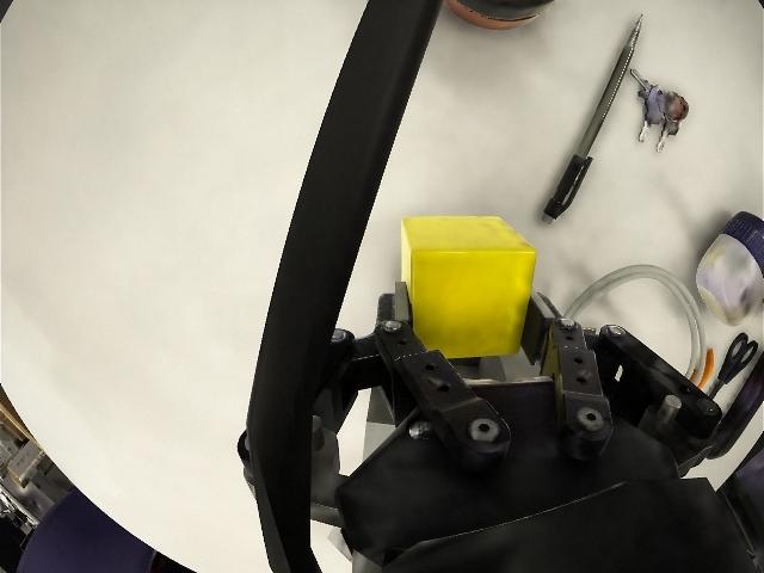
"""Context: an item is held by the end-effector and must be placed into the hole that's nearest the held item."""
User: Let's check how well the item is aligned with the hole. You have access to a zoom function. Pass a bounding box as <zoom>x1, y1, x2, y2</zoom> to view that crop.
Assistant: <zoom>360, 150, 650, 440</zoom>
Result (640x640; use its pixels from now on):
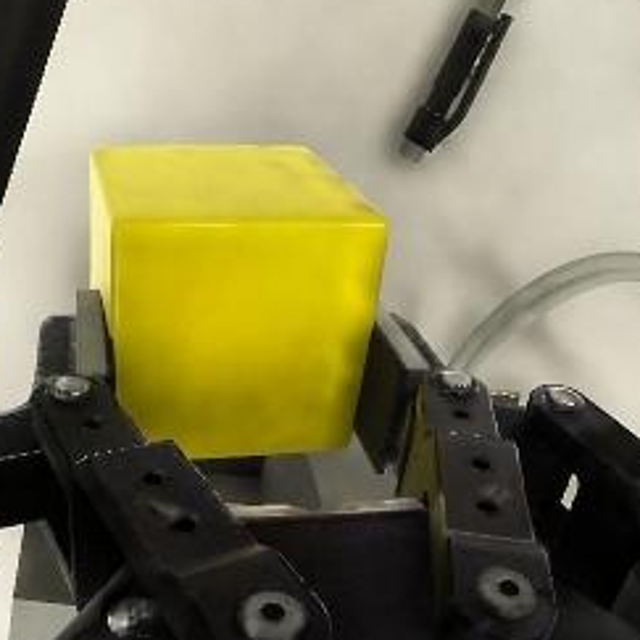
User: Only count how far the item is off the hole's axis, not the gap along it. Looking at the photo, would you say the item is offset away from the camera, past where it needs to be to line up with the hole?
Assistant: No
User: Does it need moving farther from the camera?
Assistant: Yes.
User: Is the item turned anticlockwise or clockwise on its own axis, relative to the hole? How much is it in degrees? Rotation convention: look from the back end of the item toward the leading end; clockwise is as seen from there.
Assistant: anticlockwise, 6°
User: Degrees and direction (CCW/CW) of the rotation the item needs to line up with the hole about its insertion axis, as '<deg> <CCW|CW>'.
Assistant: 6 CW
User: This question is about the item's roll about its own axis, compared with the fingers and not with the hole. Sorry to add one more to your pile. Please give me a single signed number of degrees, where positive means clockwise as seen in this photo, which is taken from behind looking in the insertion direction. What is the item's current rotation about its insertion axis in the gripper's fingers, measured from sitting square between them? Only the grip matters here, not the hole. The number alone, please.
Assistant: -3
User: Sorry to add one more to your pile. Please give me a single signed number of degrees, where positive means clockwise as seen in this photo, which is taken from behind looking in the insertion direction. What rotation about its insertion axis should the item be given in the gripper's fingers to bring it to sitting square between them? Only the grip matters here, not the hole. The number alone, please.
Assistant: 3
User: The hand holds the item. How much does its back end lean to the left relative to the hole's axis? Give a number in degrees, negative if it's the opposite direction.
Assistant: 6
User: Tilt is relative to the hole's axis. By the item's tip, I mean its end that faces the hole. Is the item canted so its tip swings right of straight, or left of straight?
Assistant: Right
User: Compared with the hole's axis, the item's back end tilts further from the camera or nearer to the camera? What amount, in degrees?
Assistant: nearer, 2°
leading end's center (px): [210, 394]
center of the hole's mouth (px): [198, 433]
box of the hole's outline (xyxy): [84, 367, 324, 510]
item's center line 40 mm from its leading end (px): [224, 223]
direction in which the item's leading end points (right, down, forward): [0.02, 0.90, 0.44]
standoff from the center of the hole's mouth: 12.9 mm
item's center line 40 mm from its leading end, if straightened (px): [245, 224]
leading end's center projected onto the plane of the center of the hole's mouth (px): [199, 441]
